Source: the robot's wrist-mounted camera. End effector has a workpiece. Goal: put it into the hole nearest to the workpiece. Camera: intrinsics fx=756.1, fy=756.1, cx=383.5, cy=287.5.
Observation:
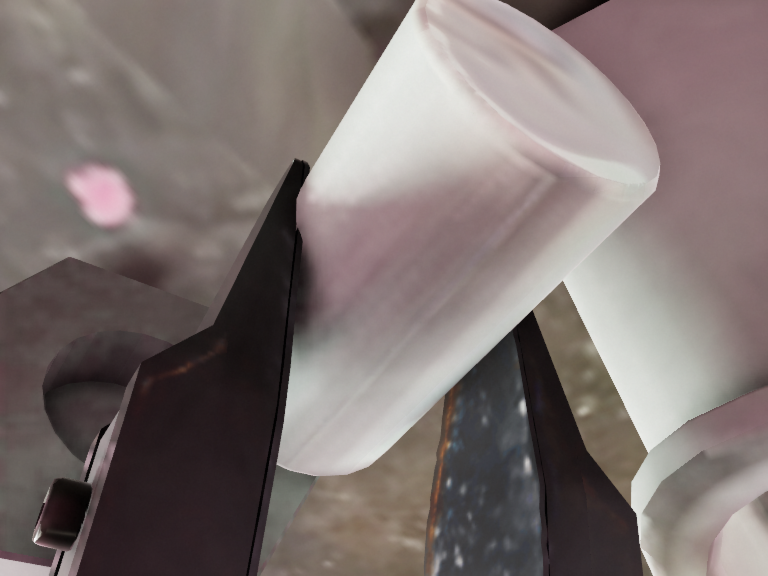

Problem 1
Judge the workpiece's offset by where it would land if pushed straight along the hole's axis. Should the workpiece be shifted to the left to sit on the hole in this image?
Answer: Yes
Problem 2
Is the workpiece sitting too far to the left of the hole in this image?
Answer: No
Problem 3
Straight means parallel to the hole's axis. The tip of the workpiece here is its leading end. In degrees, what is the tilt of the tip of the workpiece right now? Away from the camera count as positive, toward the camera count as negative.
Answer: +10°
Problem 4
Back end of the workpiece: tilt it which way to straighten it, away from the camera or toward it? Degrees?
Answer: Away from the camera, 10°
